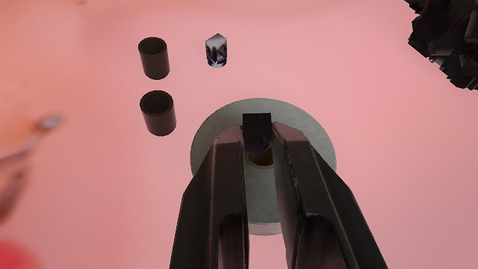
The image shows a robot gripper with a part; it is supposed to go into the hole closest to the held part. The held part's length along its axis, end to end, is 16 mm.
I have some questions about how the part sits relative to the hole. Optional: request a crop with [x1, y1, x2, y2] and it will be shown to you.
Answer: [210, 90, 320, 200]
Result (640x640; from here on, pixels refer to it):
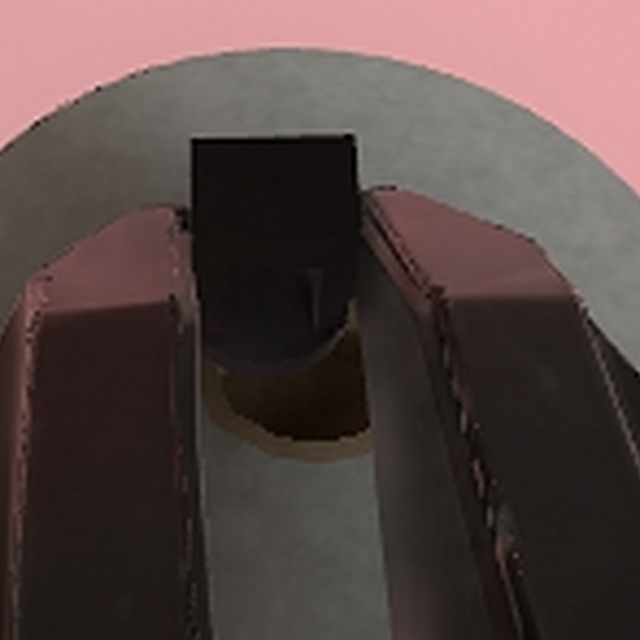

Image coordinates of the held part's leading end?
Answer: (263, 304)

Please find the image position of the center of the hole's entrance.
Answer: (310, 359)

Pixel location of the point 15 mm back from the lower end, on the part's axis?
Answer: (274, 194)

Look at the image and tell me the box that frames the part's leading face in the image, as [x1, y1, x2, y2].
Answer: [180, 231, 347, 380]

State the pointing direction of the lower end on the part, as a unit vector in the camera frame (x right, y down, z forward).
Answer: [0.01, 0.47, 0.88]

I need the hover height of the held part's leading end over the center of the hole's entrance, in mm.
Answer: 9.0 mm

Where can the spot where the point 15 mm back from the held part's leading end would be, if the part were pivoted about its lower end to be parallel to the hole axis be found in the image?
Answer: (278, 170)

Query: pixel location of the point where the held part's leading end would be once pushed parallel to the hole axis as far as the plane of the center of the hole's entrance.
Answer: (256, 372)

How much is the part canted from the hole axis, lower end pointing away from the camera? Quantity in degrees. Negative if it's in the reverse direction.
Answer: 7

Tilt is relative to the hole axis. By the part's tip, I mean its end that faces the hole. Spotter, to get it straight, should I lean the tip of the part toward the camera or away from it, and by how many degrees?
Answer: Toward the camera, 7°

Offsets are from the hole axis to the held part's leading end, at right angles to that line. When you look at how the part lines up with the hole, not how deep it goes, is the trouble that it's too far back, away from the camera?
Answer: No
